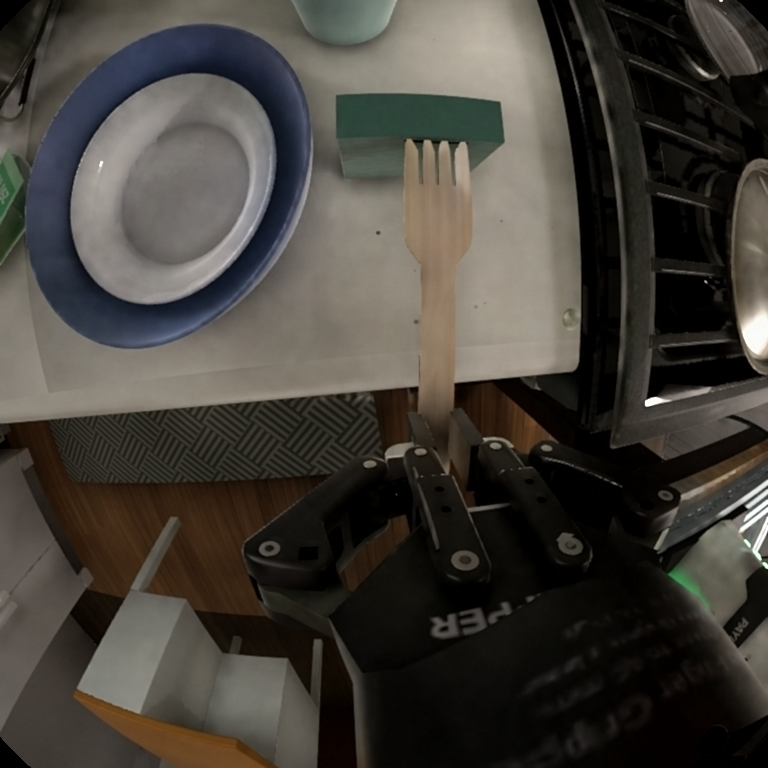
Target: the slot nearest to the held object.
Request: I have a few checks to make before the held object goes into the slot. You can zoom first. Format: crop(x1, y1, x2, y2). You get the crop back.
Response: crop(310, 20, 660, 370)
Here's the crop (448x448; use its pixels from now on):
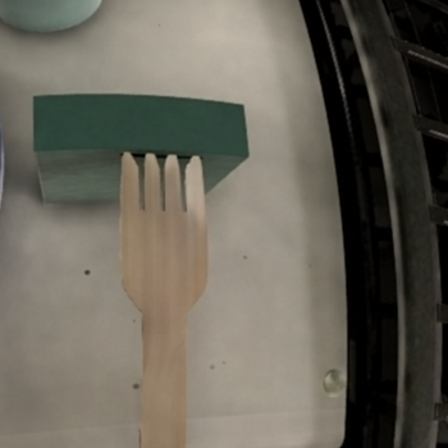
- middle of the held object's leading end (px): [161, 154]
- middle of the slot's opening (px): [161, 156]
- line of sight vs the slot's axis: 69°
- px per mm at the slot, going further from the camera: 1.0
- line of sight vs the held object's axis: 73°
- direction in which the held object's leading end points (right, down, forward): [-0.02, -0.93, -0.37]
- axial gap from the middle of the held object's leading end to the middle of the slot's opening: 1.8 mm
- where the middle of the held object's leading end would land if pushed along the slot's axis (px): [161, 149]
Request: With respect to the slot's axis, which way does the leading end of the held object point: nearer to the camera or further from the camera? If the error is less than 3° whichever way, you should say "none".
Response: nearer
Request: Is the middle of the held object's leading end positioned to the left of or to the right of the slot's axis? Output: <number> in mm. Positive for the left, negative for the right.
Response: 0.0
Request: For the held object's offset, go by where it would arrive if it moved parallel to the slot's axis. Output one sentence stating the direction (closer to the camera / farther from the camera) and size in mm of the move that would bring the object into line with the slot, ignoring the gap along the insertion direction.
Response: Move it 6.7 mm farther from the camera.
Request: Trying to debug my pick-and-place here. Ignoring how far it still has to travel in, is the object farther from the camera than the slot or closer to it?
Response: Closer
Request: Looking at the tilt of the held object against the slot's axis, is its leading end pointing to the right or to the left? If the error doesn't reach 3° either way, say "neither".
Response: neither
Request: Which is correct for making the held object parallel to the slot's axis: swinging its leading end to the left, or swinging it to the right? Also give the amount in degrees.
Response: left, 1°
